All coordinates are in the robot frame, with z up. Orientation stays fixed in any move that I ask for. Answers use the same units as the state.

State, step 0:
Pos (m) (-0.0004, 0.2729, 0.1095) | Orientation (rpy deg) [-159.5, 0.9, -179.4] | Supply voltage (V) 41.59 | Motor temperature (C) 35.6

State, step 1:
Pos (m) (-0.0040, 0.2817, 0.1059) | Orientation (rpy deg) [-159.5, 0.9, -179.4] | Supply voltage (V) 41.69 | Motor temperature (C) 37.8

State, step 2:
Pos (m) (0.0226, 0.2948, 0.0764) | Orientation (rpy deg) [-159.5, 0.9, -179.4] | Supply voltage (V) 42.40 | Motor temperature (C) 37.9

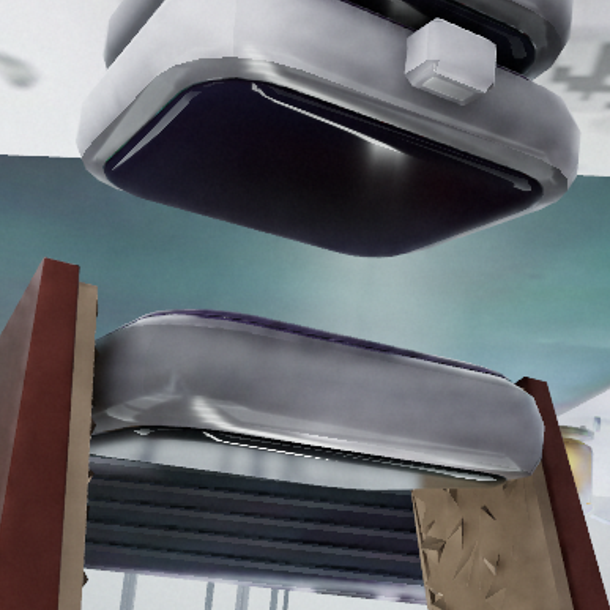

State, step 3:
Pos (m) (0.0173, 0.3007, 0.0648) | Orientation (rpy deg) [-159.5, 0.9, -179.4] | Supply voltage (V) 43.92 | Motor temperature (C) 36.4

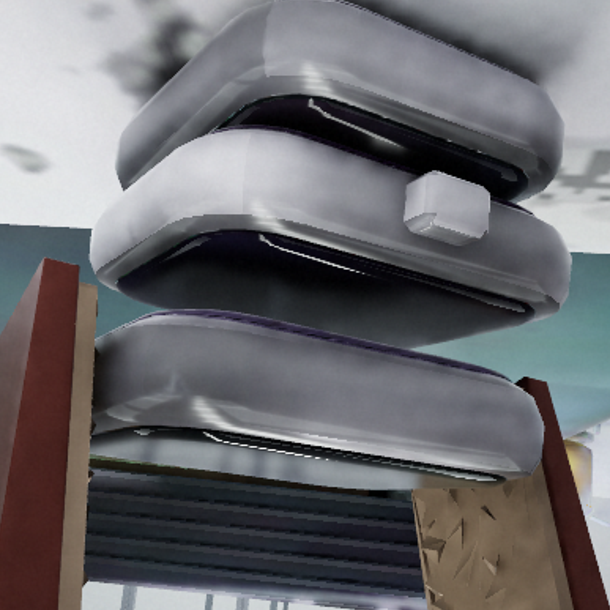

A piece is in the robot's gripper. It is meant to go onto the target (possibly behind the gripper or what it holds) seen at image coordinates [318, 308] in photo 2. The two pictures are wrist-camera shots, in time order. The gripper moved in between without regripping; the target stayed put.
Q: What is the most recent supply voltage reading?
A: 43.92 V
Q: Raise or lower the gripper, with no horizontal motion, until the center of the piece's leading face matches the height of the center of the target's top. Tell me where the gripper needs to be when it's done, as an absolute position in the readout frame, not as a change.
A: (0.0173, 0.3007, 0.0591)
